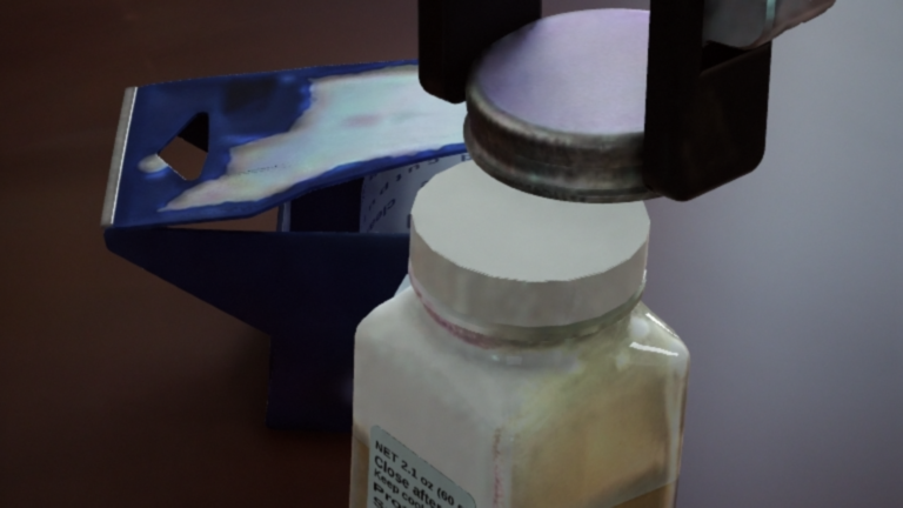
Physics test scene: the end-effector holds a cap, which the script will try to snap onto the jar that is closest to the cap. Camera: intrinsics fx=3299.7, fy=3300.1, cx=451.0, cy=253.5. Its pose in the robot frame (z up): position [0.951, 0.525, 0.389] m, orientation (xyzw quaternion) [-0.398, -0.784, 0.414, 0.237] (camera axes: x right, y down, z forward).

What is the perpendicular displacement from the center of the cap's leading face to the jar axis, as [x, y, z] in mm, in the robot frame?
[-7.5, -17.6, 0.0]
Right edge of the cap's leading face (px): (754, 130)
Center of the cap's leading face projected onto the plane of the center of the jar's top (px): (596, 273)

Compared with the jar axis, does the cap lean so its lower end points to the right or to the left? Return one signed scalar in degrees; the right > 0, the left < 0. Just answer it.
5.4

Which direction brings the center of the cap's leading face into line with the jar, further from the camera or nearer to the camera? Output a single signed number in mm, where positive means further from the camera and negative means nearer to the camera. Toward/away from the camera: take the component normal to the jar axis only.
15.5

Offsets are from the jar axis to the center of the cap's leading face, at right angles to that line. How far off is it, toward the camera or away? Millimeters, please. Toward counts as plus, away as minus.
+15.5 mm

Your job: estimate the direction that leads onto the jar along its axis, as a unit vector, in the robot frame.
[0.00, 0.00, -1.00]
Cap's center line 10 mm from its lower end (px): (606, 74)

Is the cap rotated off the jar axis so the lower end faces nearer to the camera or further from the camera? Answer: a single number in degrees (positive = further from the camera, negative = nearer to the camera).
-1.3

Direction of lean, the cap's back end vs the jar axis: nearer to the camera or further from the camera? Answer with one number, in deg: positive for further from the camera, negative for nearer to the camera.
1.3
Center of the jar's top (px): (530, 215)
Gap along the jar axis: 26.0 mm
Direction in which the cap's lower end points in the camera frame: [0.05, 0.85, 0.52]

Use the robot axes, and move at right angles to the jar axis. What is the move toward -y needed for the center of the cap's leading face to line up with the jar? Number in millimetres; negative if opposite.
17.6
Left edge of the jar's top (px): (411, 207)
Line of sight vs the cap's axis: 60.6°

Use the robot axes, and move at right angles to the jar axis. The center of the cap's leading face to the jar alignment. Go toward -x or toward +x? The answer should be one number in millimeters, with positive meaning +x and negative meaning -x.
-7.5
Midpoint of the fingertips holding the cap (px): (584, 141)
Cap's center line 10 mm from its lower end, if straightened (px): (612, 75)
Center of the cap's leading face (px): (608, 132)
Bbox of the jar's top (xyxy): [412, 153, 648, 281]
